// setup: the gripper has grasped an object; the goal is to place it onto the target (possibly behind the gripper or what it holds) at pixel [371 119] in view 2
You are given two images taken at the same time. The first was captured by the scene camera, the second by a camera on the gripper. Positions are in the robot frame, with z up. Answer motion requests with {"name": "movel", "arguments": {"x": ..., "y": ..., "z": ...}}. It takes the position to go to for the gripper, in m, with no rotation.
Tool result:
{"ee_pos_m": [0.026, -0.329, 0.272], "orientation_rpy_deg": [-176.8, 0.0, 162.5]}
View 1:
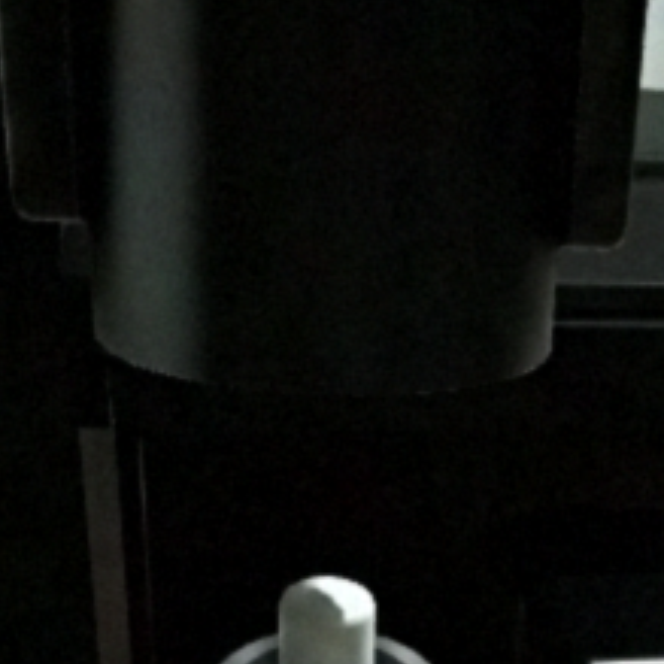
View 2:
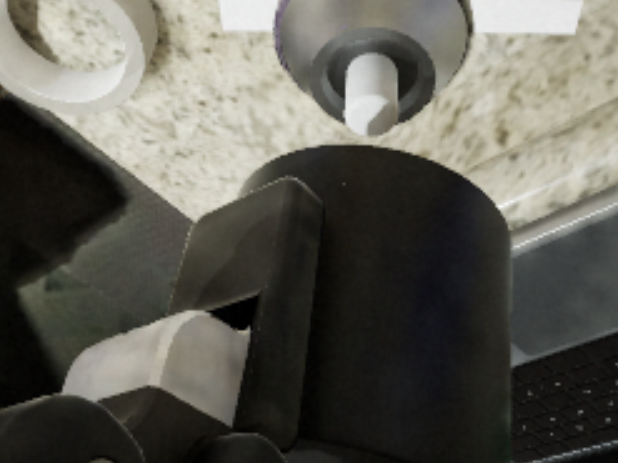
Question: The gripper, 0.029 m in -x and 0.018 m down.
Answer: {"name": "movel", "arguments": {"x": -0.003, "y": -0.329, "z": 0.254}}

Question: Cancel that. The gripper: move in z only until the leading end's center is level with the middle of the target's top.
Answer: {"name": "movel", "arguments": {"x": 0.026, "y": -0.329, "z": 0.238}}
